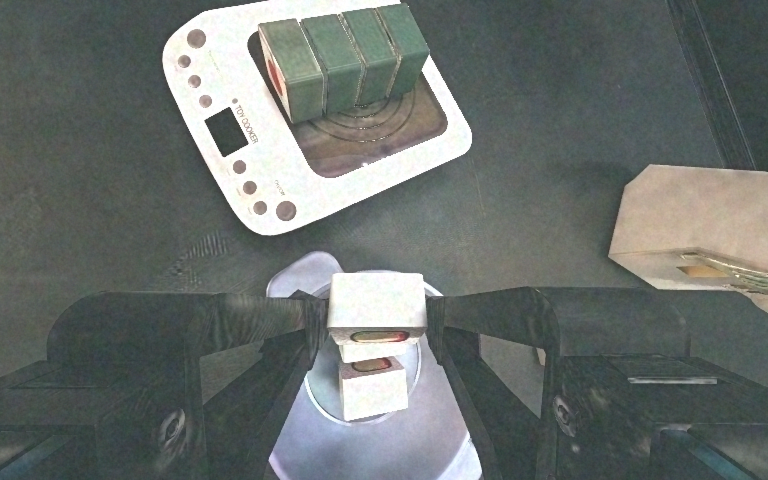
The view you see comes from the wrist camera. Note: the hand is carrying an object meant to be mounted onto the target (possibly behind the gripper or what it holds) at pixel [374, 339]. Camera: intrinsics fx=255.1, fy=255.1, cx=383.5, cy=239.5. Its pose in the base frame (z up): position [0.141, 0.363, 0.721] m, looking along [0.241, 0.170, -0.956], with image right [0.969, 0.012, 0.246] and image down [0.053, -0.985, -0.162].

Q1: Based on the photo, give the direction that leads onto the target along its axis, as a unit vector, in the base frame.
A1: [0.00, 0.00, -1.00]
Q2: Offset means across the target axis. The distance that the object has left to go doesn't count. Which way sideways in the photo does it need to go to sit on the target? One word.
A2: right
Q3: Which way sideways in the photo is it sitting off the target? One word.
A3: left
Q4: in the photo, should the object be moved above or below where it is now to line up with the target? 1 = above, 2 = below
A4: 1
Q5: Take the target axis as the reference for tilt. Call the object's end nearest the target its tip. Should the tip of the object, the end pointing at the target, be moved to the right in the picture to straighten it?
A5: No
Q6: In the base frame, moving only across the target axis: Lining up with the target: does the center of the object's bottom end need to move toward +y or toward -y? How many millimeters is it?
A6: +y, 2 mm
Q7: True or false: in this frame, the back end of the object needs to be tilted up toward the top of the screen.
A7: False
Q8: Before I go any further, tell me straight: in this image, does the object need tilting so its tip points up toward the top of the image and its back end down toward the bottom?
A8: Yes
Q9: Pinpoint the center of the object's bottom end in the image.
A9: (376, 348)
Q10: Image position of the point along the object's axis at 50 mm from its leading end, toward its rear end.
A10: (379, 326)
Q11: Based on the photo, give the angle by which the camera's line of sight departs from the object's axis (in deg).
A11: 8°
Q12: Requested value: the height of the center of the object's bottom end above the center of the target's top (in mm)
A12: 11 mm
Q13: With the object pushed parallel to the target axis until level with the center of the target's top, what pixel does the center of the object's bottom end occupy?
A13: (372, 343)
